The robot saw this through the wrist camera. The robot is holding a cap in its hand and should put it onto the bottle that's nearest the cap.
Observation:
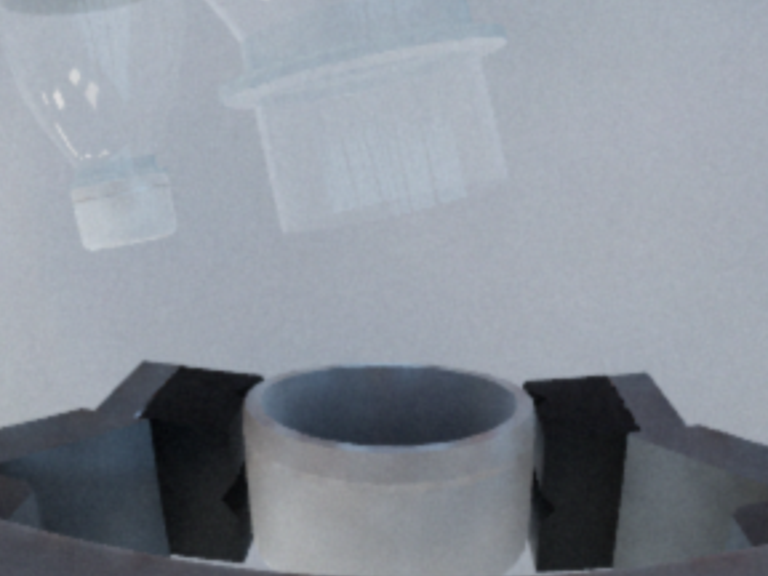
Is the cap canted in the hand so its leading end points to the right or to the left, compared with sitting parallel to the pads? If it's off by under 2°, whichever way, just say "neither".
neither
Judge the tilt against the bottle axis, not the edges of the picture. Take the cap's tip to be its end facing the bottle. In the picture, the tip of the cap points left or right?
right
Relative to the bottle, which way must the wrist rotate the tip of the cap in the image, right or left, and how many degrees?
Left, 14 degrees
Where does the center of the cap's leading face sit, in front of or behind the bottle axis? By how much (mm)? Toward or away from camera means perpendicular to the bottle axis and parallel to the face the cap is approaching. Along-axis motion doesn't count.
Hard to tell from this view: probably between 14 mm in front and 2 mm in front. A closer look or another angle would help.
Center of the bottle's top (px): (366, 80)
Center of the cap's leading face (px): (389, 399)
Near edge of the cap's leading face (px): (397, 454)
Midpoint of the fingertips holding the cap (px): (393, 427)
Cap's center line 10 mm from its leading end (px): (389, 481)
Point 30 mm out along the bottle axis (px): (429, 335)
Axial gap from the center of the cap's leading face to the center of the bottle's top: 35 mm
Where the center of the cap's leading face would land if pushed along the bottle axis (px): (311, 87)
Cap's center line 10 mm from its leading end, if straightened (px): (412, 478)
